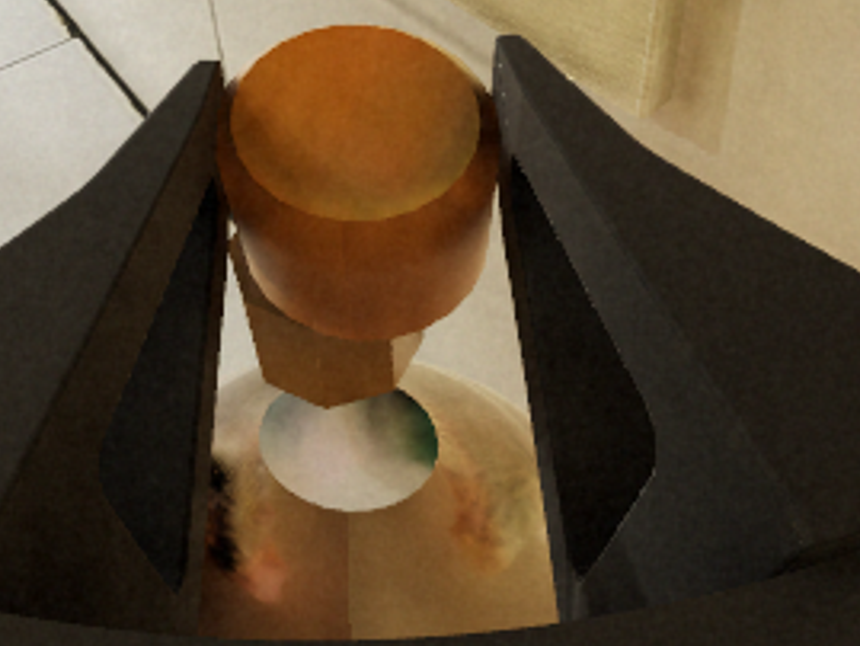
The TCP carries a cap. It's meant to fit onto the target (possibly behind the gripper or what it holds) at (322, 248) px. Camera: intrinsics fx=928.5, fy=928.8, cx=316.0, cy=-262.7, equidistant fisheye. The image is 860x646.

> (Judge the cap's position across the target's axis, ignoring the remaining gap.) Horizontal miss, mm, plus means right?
6.2 mm
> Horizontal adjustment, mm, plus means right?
-6.2 mm
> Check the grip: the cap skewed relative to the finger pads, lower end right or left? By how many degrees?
left, 2°
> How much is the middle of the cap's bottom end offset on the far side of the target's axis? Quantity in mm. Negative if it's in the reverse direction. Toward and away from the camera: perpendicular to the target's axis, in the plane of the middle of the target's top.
-3.1
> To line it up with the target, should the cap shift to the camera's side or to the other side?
the other side
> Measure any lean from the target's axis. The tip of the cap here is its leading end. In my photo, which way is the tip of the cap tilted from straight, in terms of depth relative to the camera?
Away from the camera
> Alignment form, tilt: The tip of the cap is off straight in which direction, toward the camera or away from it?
The tip is off straight by 9° away from the camera.
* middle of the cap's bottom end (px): (365, 232)
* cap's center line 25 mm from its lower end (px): (368, 132)
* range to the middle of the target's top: 14.1 cm
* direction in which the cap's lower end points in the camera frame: [0.03, 0.86, 0.51]
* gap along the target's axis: 7.0 mm
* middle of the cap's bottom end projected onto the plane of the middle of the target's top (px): (367, 260)
